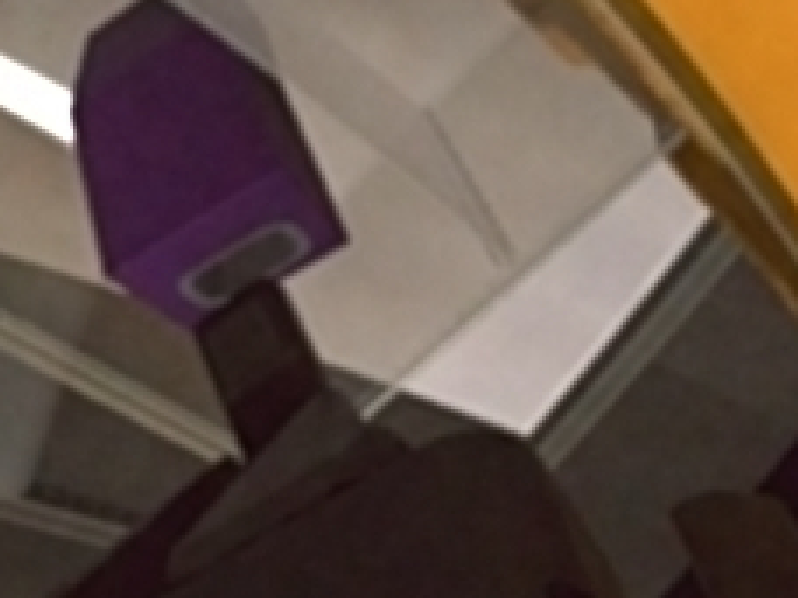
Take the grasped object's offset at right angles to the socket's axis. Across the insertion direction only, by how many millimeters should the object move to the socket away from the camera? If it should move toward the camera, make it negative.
-2.5 mm
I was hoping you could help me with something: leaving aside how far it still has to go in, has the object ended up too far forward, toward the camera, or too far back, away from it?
back
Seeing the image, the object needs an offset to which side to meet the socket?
The right
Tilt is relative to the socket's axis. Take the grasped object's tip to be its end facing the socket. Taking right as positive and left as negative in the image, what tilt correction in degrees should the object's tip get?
5°
